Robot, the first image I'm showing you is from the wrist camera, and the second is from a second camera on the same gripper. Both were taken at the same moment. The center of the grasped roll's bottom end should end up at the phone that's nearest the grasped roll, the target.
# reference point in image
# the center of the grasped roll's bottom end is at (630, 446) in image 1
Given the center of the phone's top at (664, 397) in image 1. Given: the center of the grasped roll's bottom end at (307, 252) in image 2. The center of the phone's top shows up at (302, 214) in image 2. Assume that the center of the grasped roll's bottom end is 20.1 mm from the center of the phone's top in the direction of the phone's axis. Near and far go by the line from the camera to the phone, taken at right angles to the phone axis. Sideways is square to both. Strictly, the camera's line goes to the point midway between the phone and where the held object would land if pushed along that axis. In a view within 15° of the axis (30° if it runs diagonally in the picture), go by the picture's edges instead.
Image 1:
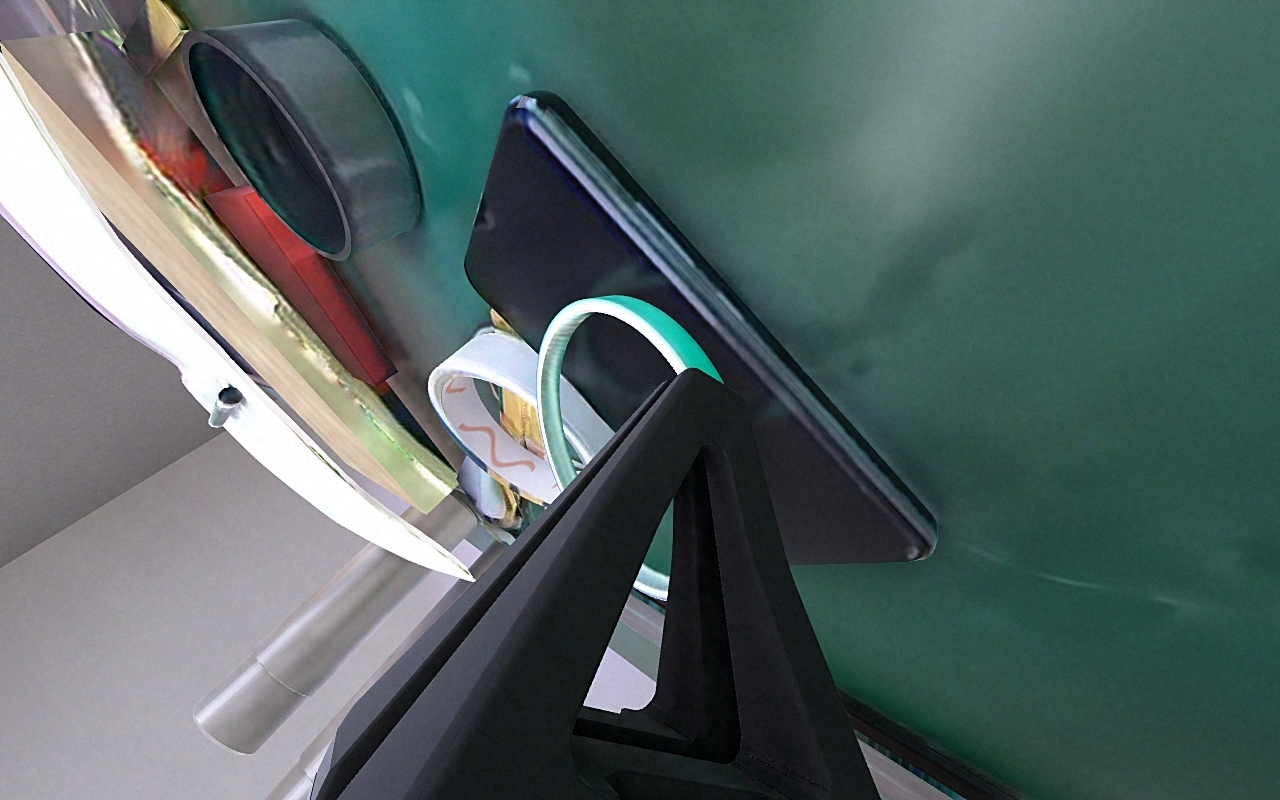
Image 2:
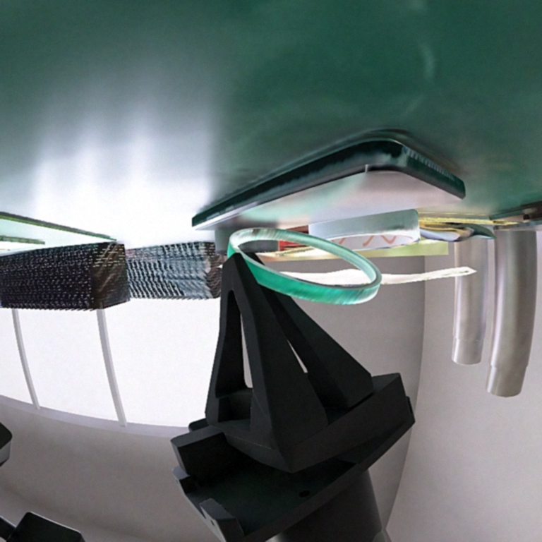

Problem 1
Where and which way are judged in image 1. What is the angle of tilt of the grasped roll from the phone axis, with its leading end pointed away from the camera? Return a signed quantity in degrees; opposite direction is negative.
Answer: 7

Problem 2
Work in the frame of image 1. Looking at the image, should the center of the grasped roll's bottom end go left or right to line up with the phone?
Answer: left

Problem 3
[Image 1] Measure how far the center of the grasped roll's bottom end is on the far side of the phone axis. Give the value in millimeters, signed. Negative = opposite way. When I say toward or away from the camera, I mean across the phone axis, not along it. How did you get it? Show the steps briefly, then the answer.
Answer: Image 1: leading end at (630, 446), phone at (664, 397)
Image 2: leading end at (307, 252), phone at (302, 214)
Let g be the gap along the axis, d the offset away from image 1's camera, and s the offset to the right in image 1
s ≈ 1.3 mm
In image 1 it looks 16.6 mm out along the axis: 0.79 g + 0.61 d = 16.6
In image 2 it looks 1.5 mm across the axis (right is positive): 0.88 d + 0.48 s = 1.5
Solving: g = 20.2 mm, d = 1.0 mm
=> 1.0

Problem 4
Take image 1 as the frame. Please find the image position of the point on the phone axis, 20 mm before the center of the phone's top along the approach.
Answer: (628, 441)

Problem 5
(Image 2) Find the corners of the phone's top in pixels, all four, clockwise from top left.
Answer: (189, 230), (387, 163), (470, 201), (277, 230)

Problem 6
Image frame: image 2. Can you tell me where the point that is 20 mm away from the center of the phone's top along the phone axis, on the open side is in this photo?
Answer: (304, 252)

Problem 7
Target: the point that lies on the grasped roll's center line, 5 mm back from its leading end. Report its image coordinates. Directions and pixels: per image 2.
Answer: (305, 261)

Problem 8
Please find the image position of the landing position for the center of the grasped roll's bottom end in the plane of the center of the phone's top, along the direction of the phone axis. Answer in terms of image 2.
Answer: (305, 214)

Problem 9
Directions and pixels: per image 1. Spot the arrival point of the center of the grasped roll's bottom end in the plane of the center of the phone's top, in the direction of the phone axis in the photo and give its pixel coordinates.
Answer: (666, 401)
